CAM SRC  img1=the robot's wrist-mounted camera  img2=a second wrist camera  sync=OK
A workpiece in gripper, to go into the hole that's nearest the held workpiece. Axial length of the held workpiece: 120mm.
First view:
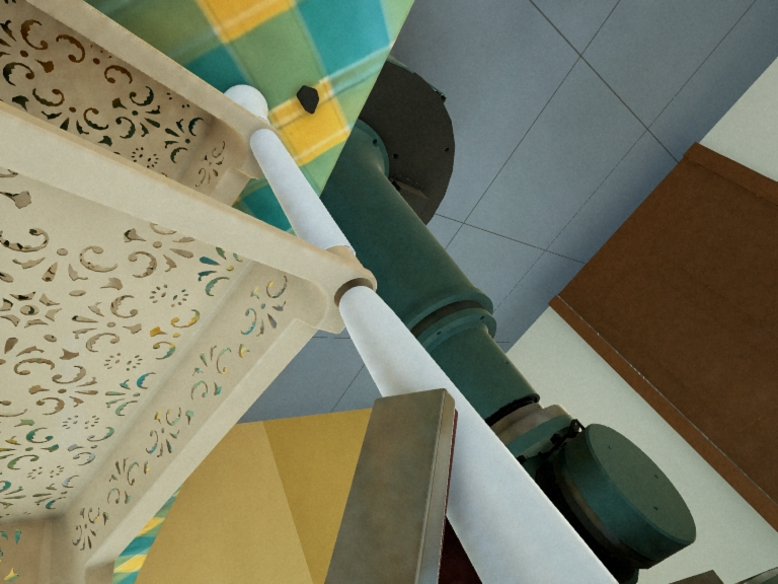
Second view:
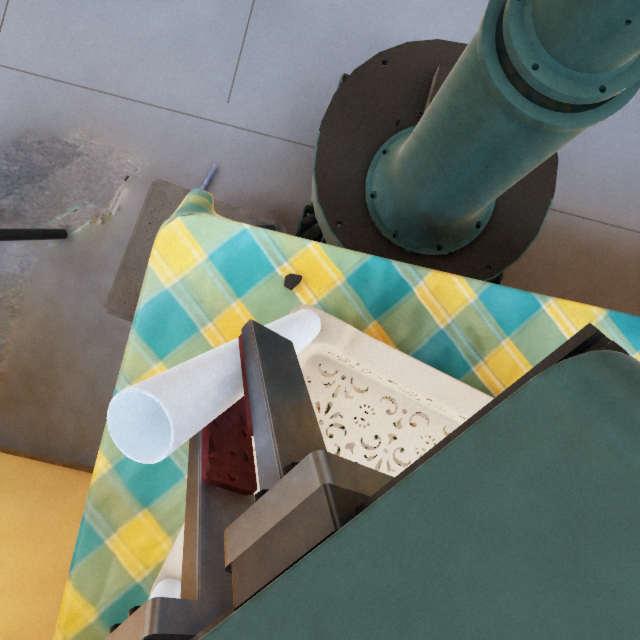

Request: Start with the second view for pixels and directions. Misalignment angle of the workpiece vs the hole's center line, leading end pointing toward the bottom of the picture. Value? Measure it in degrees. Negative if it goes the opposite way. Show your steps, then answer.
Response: Leading end at (306, 324)
50 mm back along its center line: (266, 349)
If it were straight, that would be at (306, 324)
The difference has a component of 25.4 px toward the bottom of the picture
At about 2.61 px/mm, that's 25.4 / 2.61 = 9.7 mm
Its back end leans asin(9.7 / 50) = 11° that way, so its leading end points toward the top of the picture
=> -11
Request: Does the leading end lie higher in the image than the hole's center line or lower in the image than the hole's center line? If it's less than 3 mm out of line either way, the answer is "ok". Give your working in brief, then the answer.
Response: Leading end at (306, 324), hole at (305, 324)
Gap along the axis ≈ 5.1 mm
Pushed straight in, it lands at (306, 324)
Its miss has a component of 0.3 px toward the bottom of the picture
Scale that way ≈ 1.94 px/mm
Offset = 0.3 / 1.94 = 0.2 mm
=> ok
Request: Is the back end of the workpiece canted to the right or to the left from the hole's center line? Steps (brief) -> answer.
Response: Leading end at (306, 324)
50 mm back along its center line: (266, 349)
If it were straight, that would be at (306, 324)
The difference has a component of 40.7 px to the left
At about 2.62 px/mm, that's 40.7 / 2.62 = 15.5 mm
Its back end leans asin(15.5 / 50) = 18° that way, so its leading end points to the right
=> Left
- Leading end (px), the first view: (358, 304)
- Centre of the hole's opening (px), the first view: (353, 293)
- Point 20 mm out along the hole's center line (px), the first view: (376, 331)
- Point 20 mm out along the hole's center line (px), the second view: (305, 324)
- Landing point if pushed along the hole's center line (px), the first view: (353, 295)
